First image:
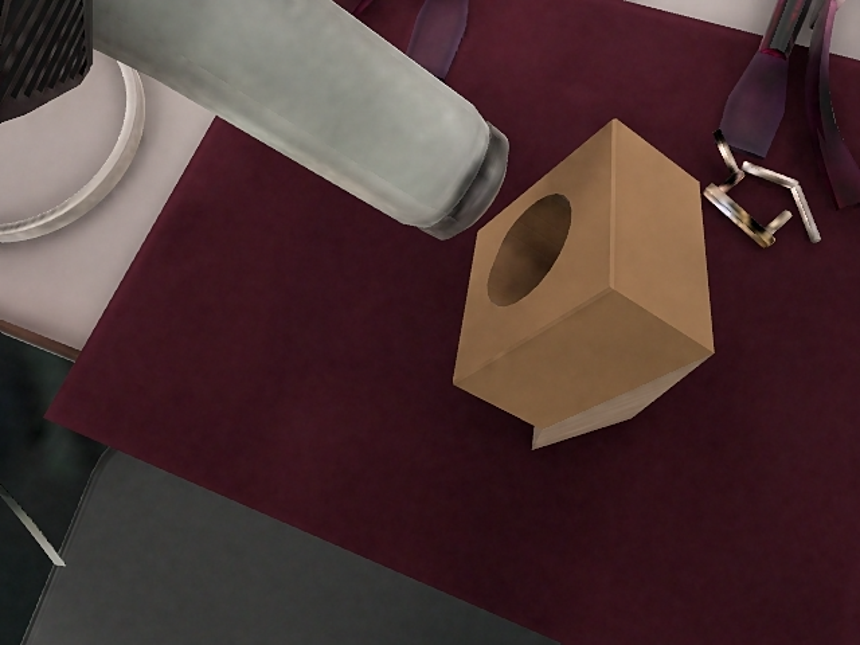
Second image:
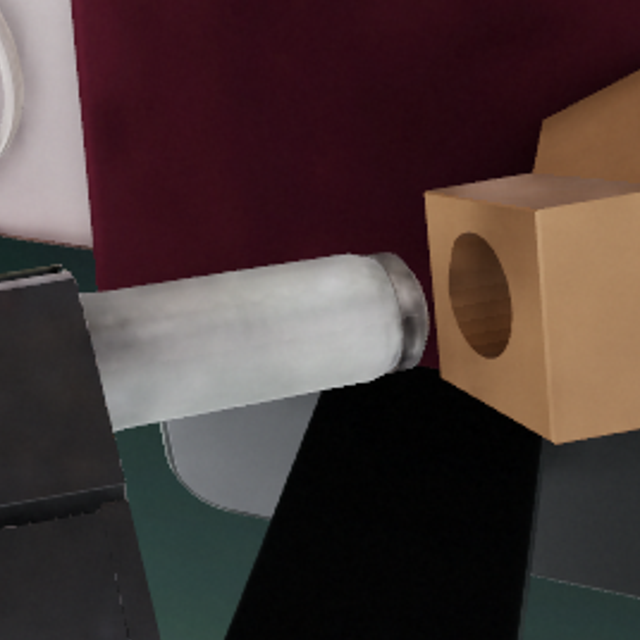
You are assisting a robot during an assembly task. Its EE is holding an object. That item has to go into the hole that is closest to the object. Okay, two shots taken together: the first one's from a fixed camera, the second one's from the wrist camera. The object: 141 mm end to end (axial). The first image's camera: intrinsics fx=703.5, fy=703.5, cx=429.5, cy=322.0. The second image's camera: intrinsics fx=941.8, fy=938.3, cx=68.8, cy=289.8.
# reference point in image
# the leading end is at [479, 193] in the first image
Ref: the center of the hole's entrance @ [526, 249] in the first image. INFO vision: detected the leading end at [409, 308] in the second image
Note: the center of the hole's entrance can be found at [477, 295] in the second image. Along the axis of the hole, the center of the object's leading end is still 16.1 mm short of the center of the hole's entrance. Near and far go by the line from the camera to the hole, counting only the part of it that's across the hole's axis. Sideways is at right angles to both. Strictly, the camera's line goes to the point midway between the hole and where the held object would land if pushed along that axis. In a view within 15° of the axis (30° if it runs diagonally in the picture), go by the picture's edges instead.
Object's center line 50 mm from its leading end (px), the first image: [242, 37]
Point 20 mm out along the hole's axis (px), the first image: [448, 200]
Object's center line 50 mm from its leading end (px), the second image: [160, 351]
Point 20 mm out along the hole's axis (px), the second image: [381, 312]
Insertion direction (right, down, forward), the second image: [0.98, -0.17, 0.04]
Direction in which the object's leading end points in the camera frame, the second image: [0.98, -0.17, 0.05]
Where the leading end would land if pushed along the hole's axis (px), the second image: [489, 294]
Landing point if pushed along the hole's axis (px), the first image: [542, 234]
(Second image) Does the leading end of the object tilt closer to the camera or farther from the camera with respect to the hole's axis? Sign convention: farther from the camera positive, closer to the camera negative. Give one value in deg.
1
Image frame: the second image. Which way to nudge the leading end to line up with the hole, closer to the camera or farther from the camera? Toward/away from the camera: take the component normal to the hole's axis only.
Farther
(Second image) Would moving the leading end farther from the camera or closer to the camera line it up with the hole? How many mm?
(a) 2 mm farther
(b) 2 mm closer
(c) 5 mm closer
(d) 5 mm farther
d
